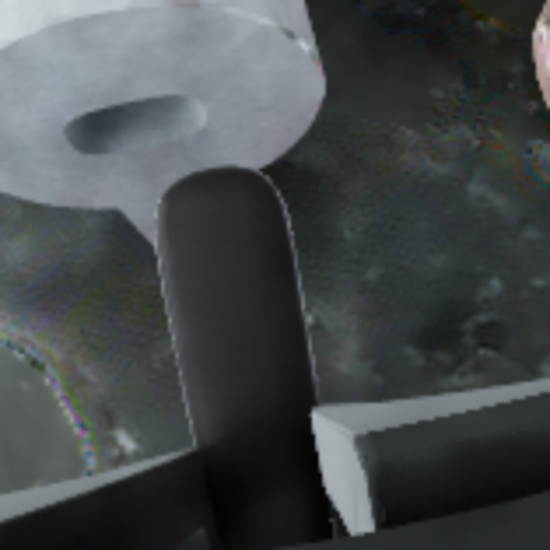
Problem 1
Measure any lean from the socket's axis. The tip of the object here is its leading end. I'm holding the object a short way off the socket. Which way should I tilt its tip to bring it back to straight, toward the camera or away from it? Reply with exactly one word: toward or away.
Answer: away
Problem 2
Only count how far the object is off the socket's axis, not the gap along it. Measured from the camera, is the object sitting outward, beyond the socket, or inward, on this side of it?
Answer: Inward
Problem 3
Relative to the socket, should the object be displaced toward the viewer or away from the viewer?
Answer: Away from the viewer
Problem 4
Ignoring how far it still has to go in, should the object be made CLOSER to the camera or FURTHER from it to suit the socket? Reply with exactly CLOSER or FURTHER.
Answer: FURTHER
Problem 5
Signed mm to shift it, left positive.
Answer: 10.0 mm
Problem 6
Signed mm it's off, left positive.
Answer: -10.0 mm
